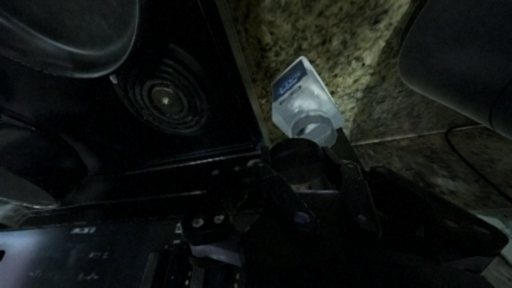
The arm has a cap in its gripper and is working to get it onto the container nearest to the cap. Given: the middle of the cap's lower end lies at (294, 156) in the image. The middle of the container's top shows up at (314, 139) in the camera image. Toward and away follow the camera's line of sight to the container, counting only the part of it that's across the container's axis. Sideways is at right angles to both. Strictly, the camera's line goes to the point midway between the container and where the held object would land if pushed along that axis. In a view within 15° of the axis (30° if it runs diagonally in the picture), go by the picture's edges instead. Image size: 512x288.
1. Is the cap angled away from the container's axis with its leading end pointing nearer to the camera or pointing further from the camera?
nearer
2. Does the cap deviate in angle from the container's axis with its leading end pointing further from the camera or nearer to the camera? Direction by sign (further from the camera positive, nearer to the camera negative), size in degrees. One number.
-4.8
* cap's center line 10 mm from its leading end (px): (295, 163)
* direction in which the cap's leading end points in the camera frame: [0.05, -0.74, 0.68]
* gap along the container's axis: 27 mm
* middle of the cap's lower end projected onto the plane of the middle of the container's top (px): (291, 138)
